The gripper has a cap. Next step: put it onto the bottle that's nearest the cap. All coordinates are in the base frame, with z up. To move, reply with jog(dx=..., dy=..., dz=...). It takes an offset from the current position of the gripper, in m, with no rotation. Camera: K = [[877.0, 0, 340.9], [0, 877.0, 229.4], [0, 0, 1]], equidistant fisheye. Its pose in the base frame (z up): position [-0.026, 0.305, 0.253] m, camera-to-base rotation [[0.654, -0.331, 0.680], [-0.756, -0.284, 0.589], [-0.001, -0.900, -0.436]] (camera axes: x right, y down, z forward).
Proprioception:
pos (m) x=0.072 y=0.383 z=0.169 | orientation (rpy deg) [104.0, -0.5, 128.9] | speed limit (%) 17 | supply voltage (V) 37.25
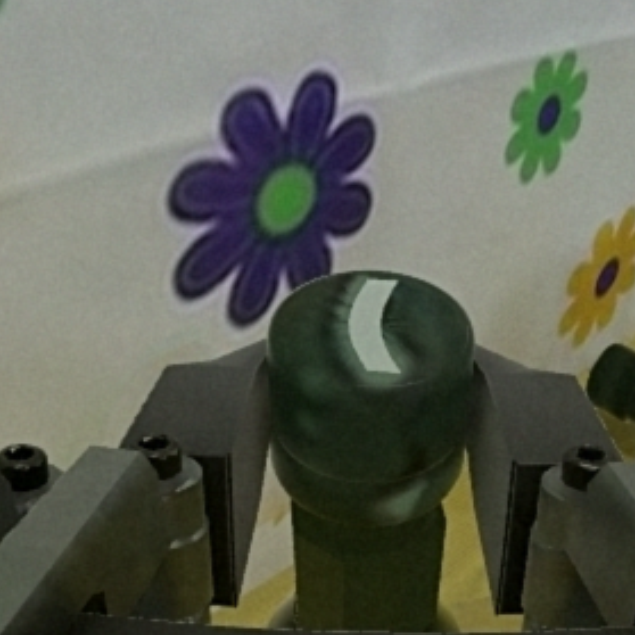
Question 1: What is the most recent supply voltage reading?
37.25 V
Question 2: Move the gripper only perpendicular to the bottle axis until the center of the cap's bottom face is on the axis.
jog(dx=-0.005, dy=-0.004, dz=0.000)
